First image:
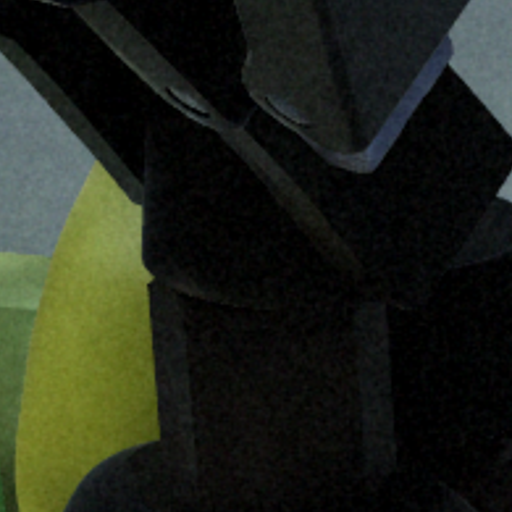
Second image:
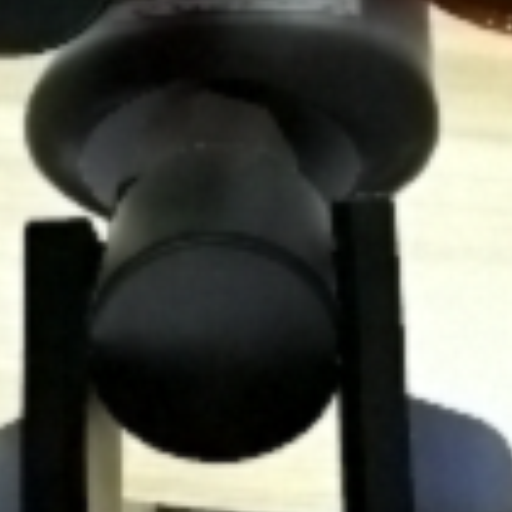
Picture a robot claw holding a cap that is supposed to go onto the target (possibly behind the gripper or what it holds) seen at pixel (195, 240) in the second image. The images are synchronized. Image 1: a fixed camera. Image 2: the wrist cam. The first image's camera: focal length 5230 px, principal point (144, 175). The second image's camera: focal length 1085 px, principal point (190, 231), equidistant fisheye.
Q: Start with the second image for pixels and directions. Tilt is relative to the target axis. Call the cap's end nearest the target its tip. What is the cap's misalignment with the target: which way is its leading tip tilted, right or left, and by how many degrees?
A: Left, 4 degrees
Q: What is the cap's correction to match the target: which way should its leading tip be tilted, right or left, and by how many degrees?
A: Right, 4 degrees
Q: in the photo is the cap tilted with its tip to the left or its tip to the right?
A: left
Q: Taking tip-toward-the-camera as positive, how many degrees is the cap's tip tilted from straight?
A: -5 degrees
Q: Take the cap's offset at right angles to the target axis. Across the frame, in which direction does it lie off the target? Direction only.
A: right
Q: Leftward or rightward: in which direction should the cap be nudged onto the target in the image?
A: Leftward
